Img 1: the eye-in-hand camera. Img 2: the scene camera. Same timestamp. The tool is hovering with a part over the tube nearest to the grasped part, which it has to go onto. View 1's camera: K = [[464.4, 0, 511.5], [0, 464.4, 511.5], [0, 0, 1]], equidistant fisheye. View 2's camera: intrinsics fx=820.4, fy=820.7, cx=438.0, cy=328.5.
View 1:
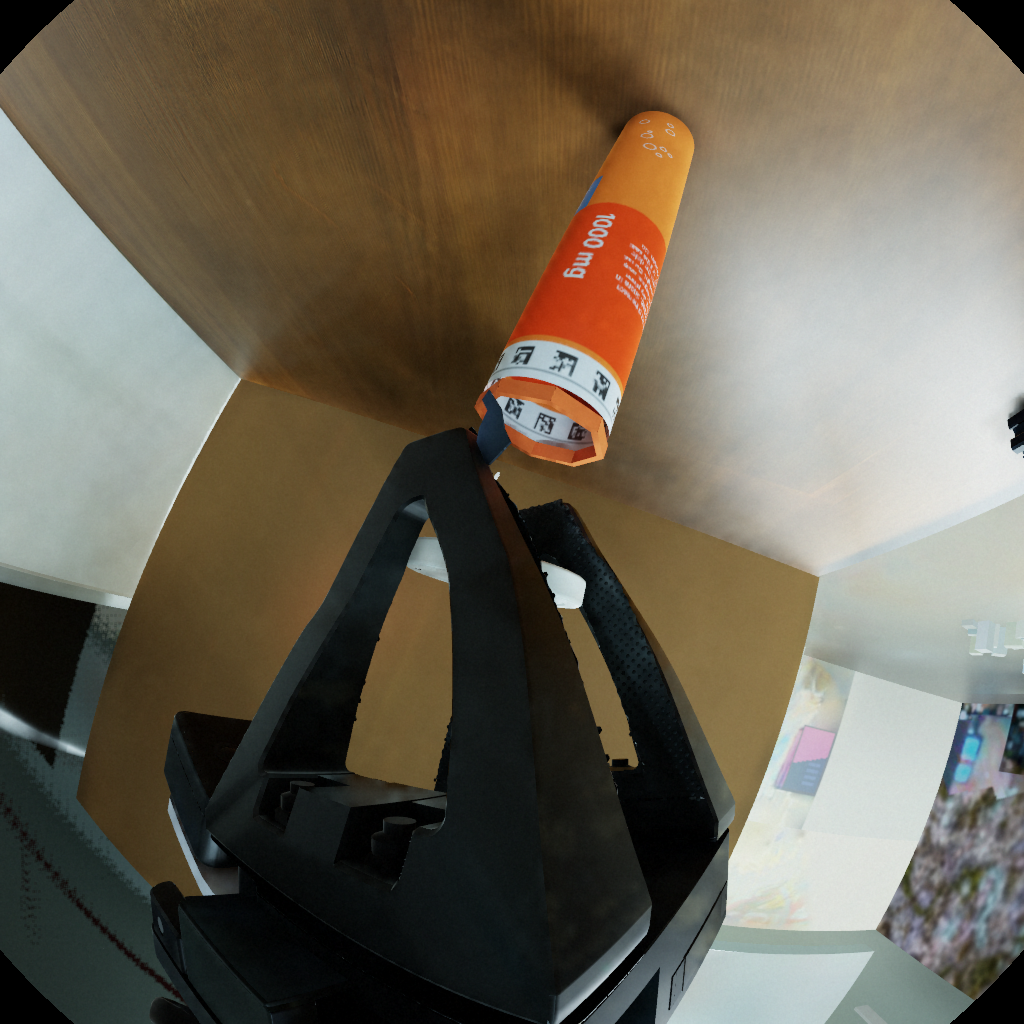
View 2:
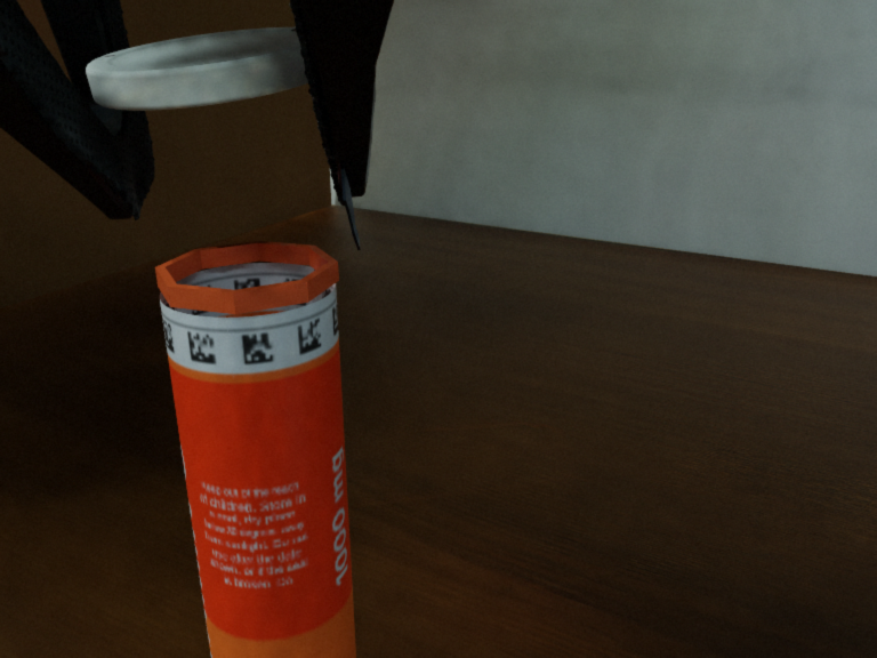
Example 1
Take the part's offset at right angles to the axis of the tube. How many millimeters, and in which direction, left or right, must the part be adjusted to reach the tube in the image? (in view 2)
1.8 mm, right
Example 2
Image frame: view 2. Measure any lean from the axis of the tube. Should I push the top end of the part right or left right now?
Right
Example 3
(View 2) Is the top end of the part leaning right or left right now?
Left
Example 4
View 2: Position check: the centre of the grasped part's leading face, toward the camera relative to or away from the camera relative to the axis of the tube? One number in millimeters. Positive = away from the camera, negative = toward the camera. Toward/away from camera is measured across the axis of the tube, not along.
-1.2
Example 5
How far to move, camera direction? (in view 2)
1.2 mm away from the camera.
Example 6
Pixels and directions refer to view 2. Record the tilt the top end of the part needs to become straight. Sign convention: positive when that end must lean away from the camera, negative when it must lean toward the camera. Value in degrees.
5°
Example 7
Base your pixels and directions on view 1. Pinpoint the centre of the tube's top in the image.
(538, 432)
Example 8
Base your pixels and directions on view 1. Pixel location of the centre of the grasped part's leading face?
(498, 563)
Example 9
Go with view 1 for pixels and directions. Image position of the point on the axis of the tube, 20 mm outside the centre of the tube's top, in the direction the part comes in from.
(502, 520)
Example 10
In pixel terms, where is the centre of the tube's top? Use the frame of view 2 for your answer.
(247, 264)
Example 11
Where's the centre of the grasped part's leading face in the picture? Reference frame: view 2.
(216, 82)
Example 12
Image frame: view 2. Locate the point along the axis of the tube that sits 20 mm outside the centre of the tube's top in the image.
(234, 136)
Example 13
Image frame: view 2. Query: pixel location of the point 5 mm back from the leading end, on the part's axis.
(209, 46)
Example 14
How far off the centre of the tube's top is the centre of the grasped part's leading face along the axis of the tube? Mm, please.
28.0 mm
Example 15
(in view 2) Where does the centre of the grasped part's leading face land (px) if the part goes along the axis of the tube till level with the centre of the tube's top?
(235, 267)
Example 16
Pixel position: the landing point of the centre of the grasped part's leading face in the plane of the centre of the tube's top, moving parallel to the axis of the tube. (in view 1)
(548, 436)
